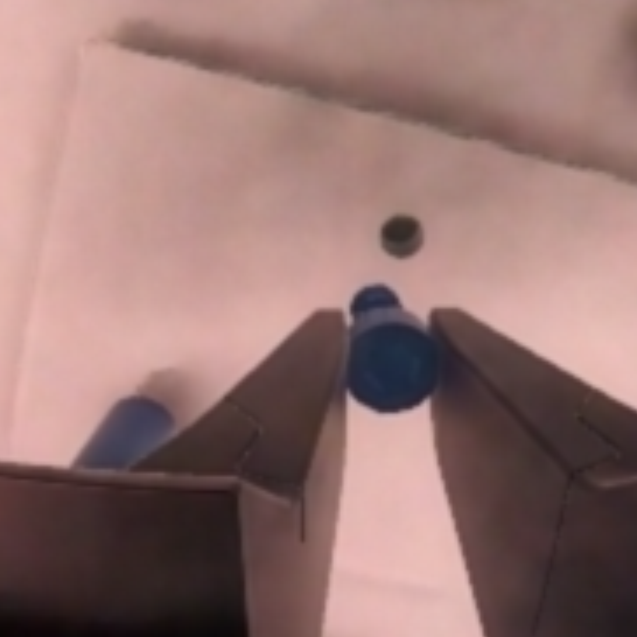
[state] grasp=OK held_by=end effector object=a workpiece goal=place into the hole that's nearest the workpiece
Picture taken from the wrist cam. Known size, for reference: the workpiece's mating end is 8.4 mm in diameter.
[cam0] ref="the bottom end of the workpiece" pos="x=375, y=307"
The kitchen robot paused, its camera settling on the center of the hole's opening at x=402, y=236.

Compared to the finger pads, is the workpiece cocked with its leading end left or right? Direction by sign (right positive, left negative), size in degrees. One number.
-1
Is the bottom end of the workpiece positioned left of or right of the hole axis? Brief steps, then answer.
Leading end at x=375, y=307, hole at x=402, y=236
Gap along the axis ≈ 34.2 mm
Pushed straight in, it lands at x=371, y=257
Its miss has a component of 29.9 px left
Scale that way ≈ 4.88 px/mm
Offset = 29.9 / 4.88 = 6.1 mm
Answer: Left
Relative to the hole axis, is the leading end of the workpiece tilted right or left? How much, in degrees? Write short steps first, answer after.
Leading end at x=375, y=307
20 mm back along its center line: x=387, y=349
If it were straight, that would be at x=377, y=350
The difference has a component of 9.3 px right
At about 7.23 px/mm, that's 9.3 / 7.23 = 1.3 mm
Its tail end leans asin(1.3 / 20) = 4° that way, so its leading end points left
Answer: Left, 4 deg
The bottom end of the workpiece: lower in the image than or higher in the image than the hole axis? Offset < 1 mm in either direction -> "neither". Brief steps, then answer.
Leading end at x=375, y=307, hole at x=402, y=236
Gap along the axis ≈ 34.2 mm
Pushed straight in, it lands at x=371, y=257
Its miss has a component of 20.8 px down in the image
Scale that way ≈ 4.75 px/mm
Offset = 20.8 / 4.75 = 4.4 mm
Answer: Lower
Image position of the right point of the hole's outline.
x=424, y=236
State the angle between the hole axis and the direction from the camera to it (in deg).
13 deg
